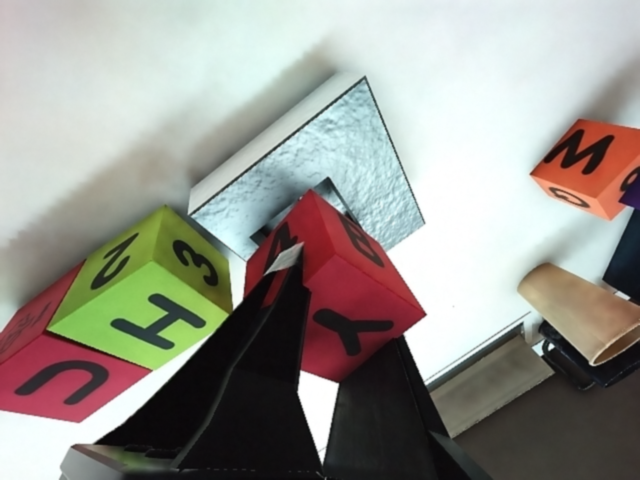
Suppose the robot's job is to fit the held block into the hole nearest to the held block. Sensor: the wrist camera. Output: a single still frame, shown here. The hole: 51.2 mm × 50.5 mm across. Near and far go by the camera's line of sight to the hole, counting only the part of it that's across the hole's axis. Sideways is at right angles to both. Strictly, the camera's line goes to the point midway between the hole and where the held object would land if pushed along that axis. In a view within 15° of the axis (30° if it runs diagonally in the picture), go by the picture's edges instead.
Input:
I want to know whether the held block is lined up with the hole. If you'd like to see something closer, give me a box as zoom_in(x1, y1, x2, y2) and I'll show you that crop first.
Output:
zoom_in(180, 80, 470, 370)
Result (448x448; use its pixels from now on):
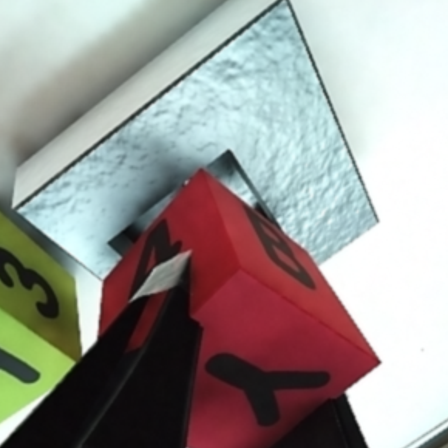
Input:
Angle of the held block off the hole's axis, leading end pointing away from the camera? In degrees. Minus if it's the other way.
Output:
5.6
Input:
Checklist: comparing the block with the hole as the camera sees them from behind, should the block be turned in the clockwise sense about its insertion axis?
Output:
Yes
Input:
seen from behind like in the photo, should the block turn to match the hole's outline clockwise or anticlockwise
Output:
clockwise
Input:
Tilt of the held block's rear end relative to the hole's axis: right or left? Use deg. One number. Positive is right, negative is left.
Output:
-6.9
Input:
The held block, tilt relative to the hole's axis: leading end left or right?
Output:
Right
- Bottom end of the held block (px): x=207, y=265
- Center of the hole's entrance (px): x=207, y=243
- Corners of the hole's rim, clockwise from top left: x=105, y=242, x=229, y=148, x=292, y=244, x=190, y=318
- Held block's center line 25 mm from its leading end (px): x=222, y=314
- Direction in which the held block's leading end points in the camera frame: [-0.18, -0.53, 0.83]
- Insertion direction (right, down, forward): [-0.32, -0.54, 0.77]
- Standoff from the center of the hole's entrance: 11.9 mm
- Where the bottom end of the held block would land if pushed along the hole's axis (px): x=197, y=246
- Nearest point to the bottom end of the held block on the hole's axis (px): x=218, y=262
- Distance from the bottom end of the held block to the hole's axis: 3.7 mm
